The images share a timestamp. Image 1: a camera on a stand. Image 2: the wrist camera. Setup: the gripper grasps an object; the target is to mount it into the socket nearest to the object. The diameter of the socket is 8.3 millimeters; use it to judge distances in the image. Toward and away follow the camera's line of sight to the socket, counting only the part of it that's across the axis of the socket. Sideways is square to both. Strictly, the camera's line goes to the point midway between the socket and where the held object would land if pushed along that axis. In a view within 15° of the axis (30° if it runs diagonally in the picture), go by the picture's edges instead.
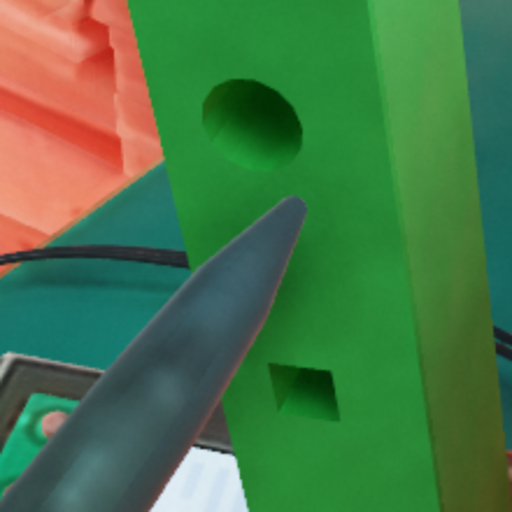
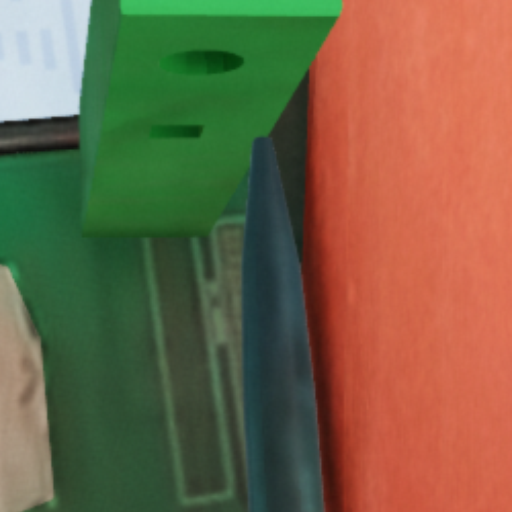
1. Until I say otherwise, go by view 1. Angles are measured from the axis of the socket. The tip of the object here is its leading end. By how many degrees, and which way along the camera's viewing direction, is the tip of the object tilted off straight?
5° away from the camera
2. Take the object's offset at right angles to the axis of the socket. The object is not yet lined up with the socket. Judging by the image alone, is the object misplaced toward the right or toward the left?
Toward the right
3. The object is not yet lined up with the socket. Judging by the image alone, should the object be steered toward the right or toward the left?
Toward the left
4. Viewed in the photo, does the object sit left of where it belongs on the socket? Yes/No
No
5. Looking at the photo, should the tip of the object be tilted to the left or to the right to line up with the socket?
To the left.
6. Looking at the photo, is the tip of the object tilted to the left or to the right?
To the right.
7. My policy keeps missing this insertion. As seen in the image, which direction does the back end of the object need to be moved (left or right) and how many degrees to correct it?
Right, 3 degrees
